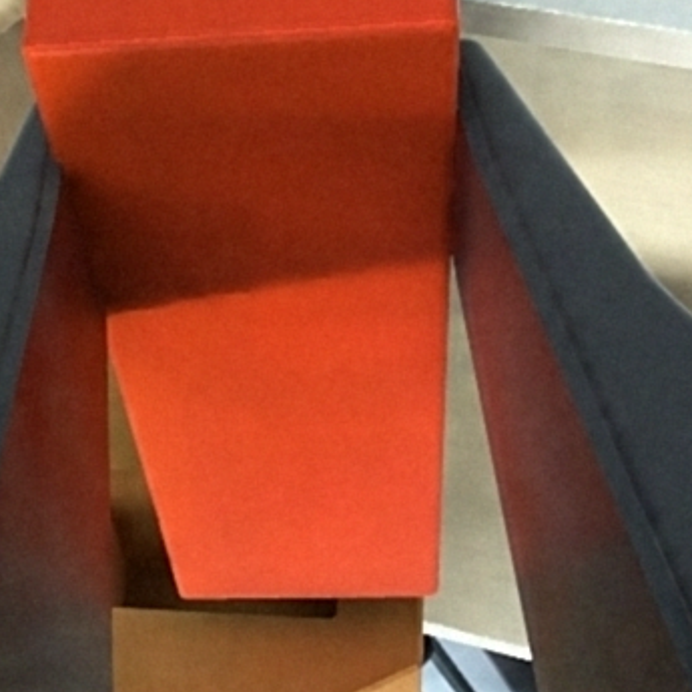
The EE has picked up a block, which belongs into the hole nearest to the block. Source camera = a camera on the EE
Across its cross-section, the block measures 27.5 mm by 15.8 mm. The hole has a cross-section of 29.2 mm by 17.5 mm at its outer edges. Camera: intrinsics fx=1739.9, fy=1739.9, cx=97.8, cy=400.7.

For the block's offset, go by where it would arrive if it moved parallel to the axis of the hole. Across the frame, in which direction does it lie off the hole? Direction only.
right
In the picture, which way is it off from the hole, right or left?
right
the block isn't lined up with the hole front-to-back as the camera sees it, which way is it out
forward, toward the camera
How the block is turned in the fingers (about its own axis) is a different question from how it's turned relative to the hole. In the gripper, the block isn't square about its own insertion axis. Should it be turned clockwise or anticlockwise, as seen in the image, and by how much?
anticlockwise, 5°
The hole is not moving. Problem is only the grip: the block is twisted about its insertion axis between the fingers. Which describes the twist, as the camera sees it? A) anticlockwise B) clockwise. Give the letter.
B
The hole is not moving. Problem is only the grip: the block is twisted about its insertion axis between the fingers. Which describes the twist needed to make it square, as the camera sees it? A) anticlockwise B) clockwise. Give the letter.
A
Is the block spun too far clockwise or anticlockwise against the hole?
anticlockwise
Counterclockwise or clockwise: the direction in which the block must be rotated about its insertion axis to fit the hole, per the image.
clockwise
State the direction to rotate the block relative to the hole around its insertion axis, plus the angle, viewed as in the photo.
clockwise, 4°
